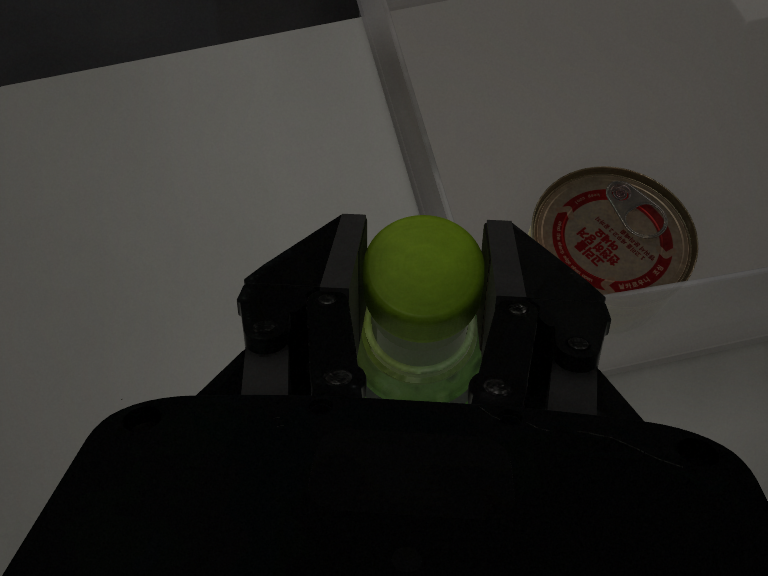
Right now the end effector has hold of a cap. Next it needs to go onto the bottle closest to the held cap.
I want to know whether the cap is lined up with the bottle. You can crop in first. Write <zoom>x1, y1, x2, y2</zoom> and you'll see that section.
<zoom>280, 200, 480, 400</zoom>
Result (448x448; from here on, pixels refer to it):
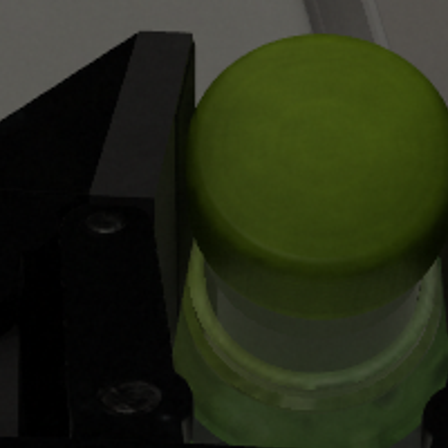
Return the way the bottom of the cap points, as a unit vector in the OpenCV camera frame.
[0.03, 0.43, 0.90]
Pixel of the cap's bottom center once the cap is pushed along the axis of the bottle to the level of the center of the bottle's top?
[318, 205]
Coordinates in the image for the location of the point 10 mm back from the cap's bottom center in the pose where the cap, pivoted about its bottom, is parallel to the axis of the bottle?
[322, 154]
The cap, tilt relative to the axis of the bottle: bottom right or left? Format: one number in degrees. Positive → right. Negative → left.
+1
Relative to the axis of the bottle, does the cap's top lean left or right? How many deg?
Left, 1 deg
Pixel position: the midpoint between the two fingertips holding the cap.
[322, 146]
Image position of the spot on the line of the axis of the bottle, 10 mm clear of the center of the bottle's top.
[319, 193]
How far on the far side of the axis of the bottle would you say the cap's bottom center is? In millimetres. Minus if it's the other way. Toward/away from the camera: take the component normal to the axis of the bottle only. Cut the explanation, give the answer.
+3.5
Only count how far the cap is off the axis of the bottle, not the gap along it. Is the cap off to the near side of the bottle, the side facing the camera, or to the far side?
far
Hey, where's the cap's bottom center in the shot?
[319, 196]
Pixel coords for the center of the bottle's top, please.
[315, 233]
